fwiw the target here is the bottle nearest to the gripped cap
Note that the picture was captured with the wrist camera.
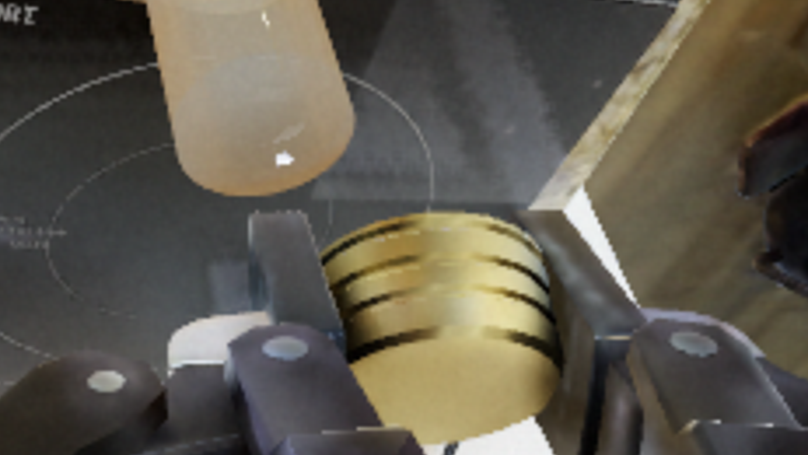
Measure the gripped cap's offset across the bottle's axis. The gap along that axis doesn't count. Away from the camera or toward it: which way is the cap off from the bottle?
away
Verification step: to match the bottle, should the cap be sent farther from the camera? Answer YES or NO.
NO
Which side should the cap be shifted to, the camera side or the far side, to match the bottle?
The camera side, 8.9 mm.
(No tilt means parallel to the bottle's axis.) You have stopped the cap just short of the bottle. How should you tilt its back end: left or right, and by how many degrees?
Right, 8°
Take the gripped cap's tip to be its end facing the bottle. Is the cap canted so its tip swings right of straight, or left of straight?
Right
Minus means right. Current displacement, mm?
-14.2 mm
